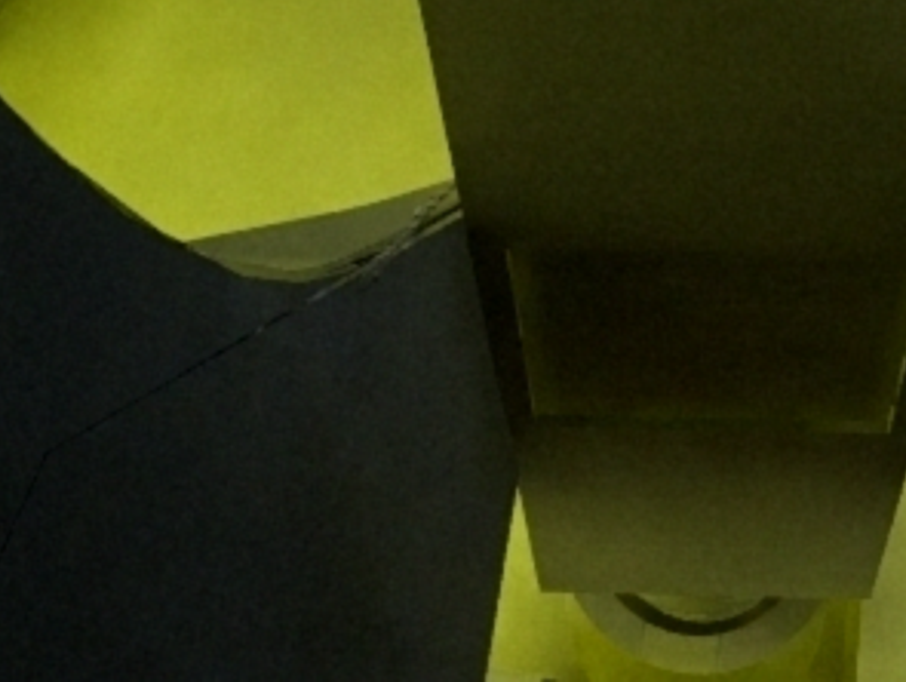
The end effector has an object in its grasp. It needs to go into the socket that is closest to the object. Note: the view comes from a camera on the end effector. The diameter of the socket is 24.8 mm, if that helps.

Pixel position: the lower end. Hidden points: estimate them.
(703, 520)

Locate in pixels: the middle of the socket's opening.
(697, 513)

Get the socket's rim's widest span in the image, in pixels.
234

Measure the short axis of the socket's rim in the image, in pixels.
218

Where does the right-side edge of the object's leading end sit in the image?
(798, 525)

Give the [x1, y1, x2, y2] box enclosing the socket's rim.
[586, 402, 808, 637]

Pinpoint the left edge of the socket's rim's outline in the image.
(586, 506)

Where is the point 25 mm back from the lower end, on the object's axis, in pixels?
(706, 428)

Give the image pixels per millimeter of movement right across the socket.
8.9

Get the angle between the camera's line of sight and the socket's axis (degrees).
20

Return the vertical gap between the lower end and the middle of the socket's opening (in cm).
0.26

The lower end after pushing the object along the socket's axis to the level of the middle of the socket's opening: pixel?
(703, 529)

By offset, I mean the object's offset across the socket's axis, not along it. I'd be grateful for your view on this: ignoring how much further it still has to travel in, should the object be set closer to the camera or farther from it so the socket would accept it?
farther

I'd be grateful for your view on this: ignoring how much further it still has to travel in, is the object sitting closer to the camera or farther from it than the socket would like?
closer

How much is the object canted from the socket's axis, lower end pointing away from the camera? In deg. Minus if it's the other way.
1

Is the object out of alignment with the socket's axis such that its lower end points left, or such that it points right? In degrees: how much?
0°

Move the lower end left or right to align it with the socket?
left
